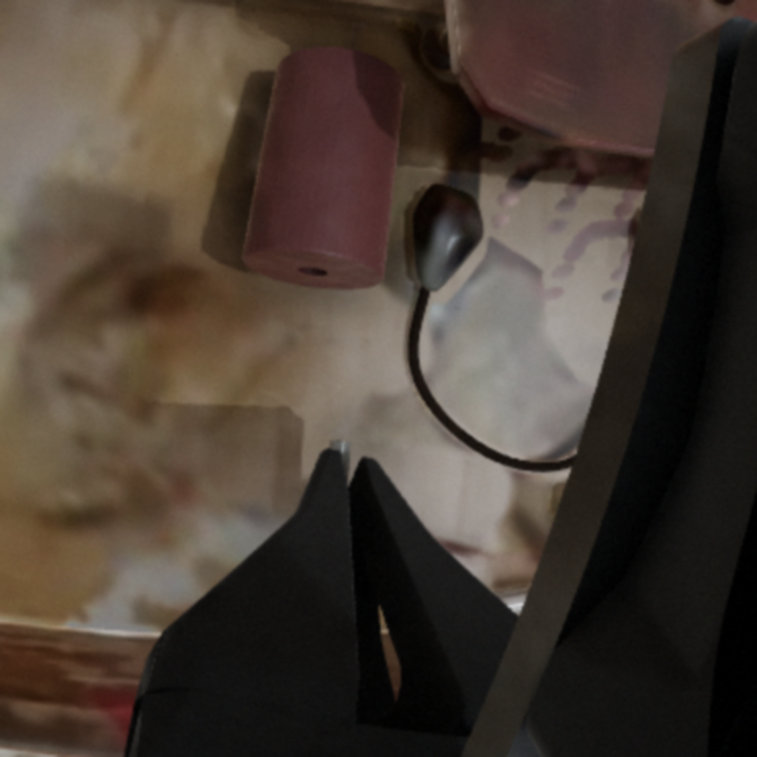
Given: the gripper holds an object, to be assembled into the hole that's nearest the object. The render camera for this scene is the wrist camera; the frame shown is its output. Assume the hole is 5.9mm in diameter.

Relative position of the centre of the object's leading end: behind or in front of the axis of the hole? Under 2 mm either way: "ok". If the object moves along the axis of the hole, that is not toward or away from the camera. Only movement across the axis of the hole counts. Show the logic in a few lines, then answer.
Leading end at (340, 441), hole at (312, 271)
Gap along the axis ≈ 31.9 mm
Pushed straight in, it lands at (359, 286)
Its miss has a component of 8.6 px away from the viewer
Scale that way ≈ 1.2 px/mm
Offset = 8.6 / 1.2 = 7.2 mm
So: Behind
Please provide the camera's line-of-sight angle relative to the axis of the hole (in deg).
76°
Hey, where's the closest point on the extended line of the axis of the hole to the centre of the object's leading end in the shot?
(290, 433)
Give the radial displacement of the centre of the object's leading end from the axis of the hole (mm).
12.1 mm
